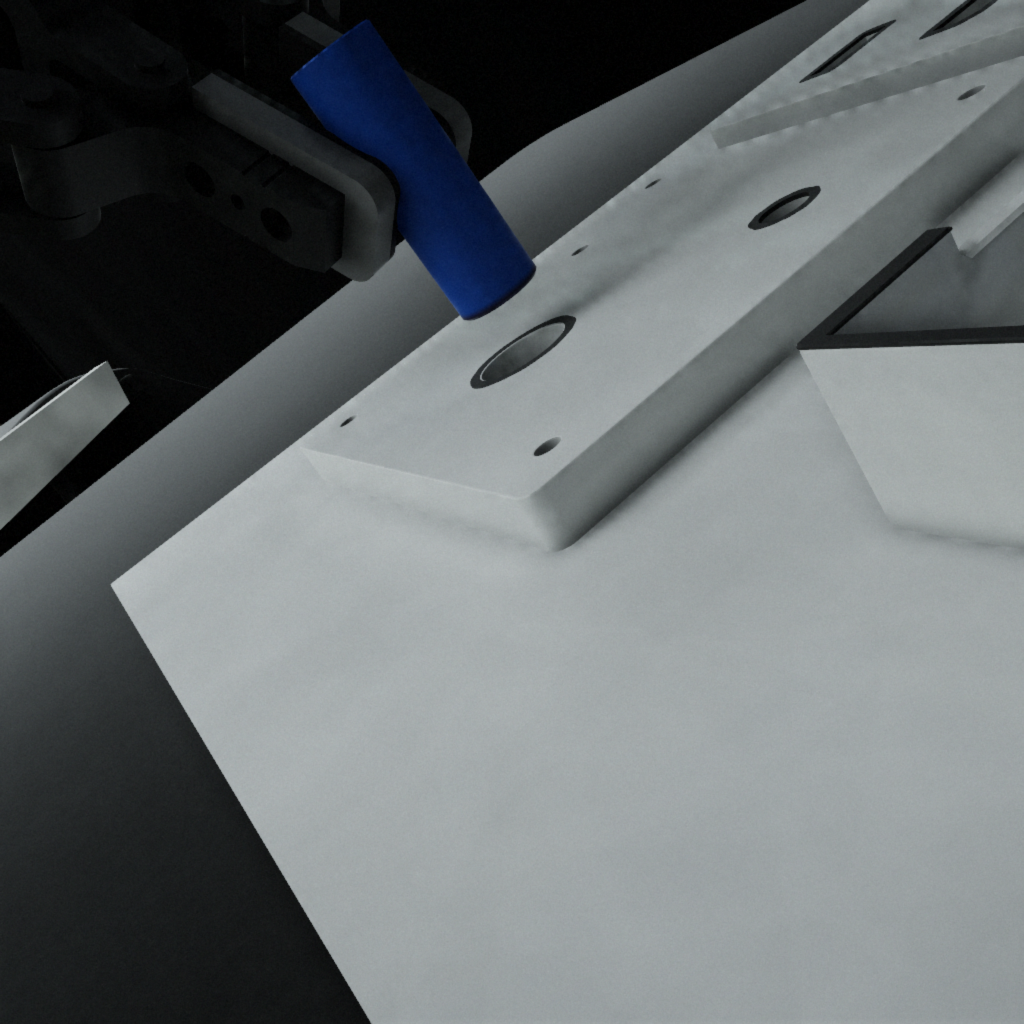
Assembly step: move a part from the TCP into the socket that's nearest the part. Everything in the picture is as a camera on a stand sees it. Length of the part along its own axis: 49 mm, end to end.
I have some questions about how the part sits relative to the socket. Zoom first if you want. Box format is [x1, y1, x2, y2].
[210, 0, 710, 500]
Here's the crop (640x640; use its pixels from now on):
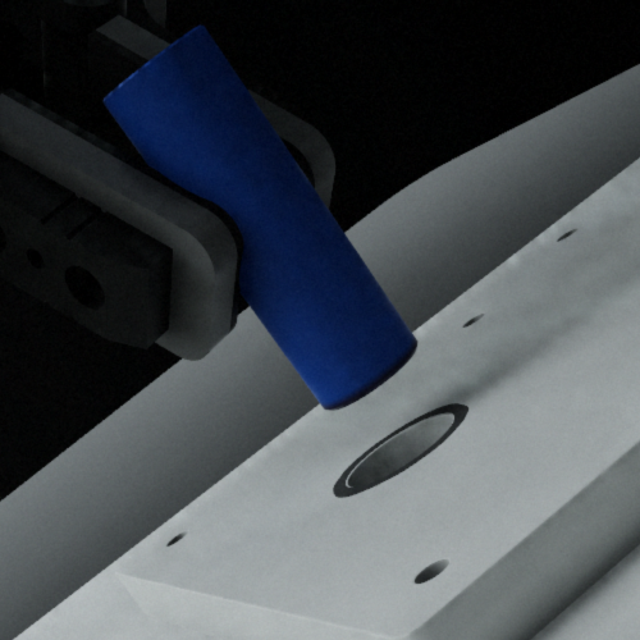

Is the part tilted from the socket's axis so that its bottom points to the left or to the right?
Right

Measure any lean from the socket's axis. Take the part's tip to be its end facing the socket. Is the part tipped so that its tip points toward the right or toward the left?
Its tip points toward the right.

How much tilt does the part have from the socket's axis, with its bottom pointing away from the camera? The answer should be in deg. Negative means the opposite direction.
1

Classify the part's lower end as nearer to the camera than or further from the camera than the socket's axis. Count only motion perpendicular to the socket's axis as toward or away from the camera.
Further

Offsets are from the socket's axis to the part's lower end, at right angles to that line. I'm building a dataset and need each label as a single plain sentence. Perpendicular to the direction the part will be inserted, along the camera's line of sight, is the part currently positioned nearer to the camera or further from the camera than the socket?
It is positioned further from the camera.

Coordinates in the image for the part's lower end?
(372, 377)

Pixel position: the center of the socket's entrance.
(399, 449)

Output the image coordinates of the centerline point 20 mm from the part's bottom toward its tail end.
(287, 256)

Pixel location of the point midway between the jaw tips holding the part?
(225, 230)

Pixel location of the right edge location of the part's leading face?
(419, 343)

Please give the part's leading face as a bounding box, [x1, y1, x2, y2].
[325, 342, 419, 412]

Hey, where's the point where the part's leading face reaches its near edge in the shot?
(379, 387)

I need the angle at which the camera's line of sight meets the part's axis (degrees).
78

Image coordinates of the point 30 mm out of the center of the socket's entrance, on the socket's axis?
(277, 258)

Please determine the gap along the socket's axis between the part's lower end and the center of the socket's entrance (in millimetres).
9.0

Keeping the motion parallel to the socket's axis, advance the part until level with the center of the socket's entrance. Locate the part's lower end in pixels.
(405, 430)
